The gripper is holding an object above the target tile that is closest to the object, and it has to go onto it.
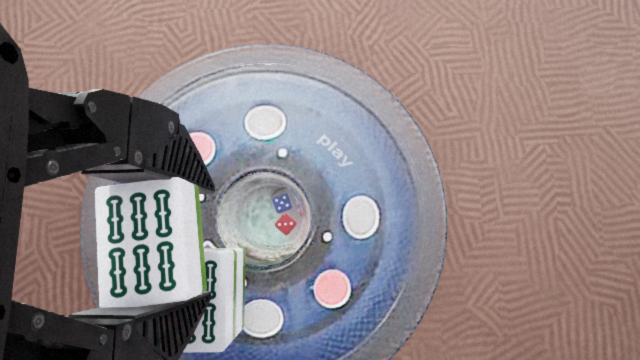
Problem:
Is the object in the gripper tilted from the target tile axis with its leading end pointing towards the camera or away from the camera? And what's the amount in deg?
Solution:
0°
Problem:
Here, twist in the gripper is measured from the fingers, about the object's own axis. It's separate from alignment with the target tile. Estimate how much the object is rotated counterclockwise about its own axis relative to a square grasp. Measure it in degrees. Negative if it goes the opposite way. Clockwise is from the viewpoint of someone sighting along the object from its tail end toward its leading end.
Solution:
7
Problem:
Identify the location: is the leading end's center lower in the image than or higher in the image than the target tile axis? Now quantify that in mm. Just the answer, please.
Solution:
30.3 mm higher
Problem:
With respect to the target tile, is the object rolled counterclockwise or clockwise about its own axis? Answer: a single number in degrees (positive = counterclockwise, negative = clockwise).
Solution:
7
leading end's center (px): [165, 242]
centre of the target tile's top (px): [190, 301]
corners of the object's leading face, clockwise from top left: [123, 193], [199, 184], [208, 292], [128, 302]
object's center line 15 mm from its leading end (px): [151, 242]
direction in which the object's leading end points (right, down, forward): [0.00, 0.15, 0.99]
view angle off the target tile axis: 20°
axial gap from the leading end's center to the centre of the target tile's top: 20.5 mm
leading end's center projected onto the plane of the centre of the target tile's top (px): [180, 241]
